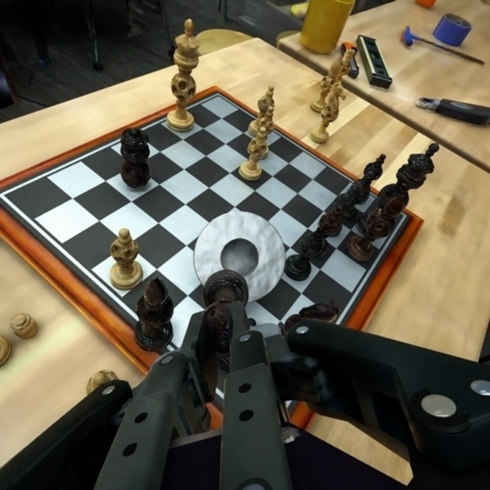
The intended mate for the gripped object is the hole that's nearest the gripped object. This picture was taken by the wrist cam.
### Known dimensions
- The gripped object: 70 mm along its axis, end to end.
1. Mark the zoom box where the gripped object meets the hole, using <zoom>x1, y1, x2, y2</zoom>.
<zoom>160, 190, 330, 360</zoom>
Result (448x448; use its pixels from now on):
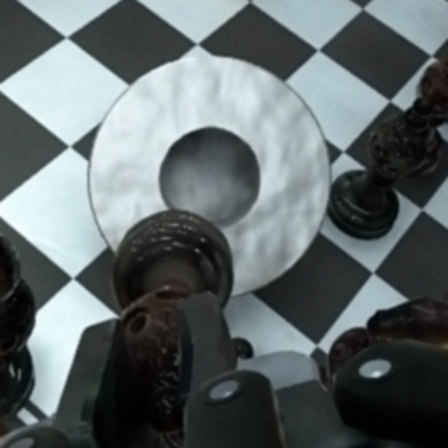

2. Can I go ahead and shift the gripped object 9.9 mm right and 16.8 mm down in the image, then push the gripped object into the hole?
No. That move goes the wrong way. Swing the gripped object's back end 10.5° up in the image, pivoting on its leading end. Move the gripped object 9.9 mm right and 16.8 mm up in the image. Then push it straight in.
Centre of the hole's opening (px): (210, 178)
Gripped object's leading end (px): (173, 267)
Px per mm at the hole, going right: 3.3
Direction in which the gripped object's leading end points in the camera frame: [-0.05, -0.21, 0.98]

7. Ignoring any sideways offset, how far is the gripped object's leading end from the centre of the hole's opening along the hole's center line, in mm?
Hard to tell when looking along the axis: roughly 35 to 62 mm. A look from the side would settle it.
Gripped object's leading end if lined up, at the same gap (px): (215, 196)
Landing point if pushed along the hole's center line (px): (177, 234)
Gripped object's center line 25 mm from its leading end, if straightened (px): (171, 287)
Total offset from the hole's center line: 19.5 mm
